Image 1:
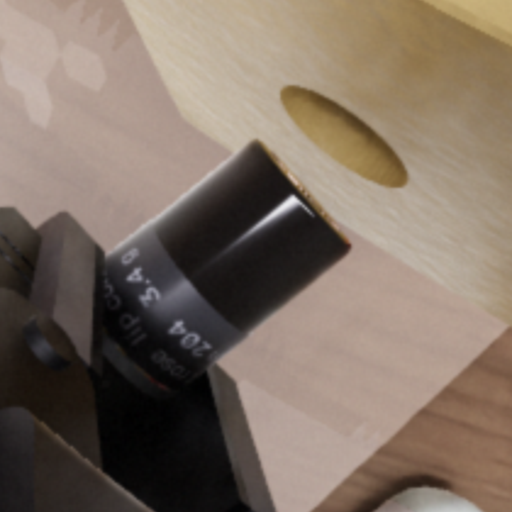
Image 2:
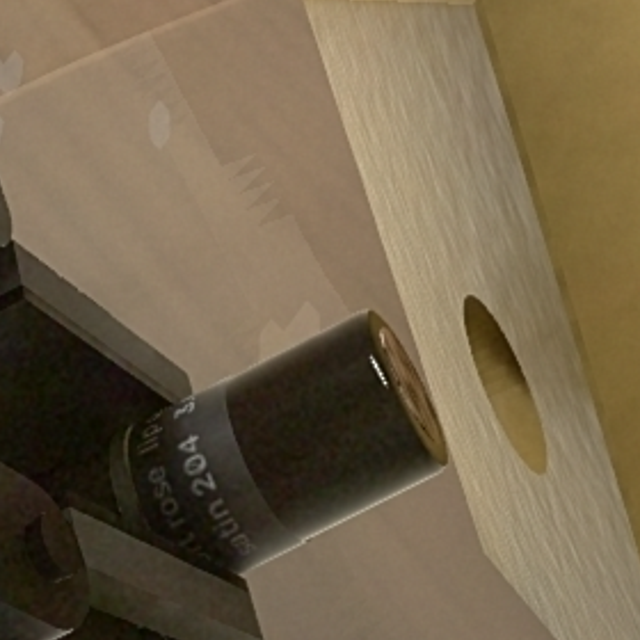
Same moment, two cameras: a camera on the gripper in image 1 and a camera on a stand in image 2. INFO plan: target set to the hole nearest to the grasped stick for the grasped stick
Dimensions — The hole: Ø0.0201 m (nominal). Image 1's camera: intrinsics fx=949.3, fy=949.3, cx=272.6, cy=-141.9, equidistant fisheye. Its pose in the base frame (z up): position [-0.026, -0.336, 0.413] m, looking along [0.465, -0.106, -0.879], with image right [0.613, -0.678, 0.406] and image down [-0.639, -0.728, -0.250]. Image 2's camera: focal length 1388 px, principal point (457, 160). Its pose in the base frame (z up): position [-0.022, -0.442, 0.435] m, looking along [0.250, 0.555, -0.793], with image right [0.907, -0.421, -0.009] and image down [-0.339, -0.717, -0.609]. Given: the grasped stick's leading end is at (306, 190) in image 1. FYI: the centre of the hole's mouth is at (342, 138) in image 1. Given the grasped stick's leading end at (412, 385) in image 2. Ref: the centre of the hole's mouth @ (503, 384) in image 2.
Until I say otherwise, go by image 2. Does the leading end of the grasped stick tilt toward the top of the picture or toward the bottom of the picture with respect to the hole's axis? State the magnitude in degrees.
4 degrees up
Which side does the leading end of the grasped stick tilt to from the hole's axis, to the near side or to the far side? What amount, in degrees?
19 degrees to the near side
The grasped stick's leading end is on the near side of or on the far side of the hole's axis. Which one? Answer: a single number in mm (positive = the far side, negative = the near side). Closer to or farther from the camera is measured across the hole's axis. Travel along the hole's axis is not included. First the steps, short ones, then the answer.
Image 2: leading end at (412, 385), hole at (503, 384)
Image 1: leading end at (306, 190), hole at (342, 138)
Let g be the gap along the axis, d the offset away from image 2's camera, and s the offset downward in image 2
s ≈ -3.5 mm
In image 2 it looks 8.5 mm out along the axis: 0.98 g + 0.22 d = 8.5
In image 1 it looks 0.5 mm across the axis (right is positive): -0.75 d + 0.66 s = 0.5
Solving: g = 9.5 mm, d = -3.7 mm
Final answer: -3.7
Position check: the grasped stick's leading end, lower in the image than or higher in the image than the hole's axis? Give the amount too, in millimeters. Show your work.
Leading end at (412, 385), hole at (503, 384)
Gap along the axis ≈ 9.6 mm
Pushed straight in, it lands at (498, 349)
Its miss has a component of 34.3 px toward the top of the picture
Scale that way ≈ 9.73 px/mm
Offset = 34.3 / 9.73 = 3.5 mm
Final answer: 3.5 mm higher
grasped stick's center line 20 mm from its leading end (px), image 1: (178, 295)
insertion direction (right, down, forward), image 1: [0.61, -0.64, 0.46]
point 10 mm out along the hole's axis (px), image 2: (416, 421)
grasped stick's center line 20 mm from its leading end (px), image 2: (238, 472)
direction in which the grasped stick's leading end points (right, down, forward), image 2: [0.89, -0.46, -0.06]
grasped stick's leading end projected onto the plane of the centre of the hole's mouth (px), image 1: (354, 131)
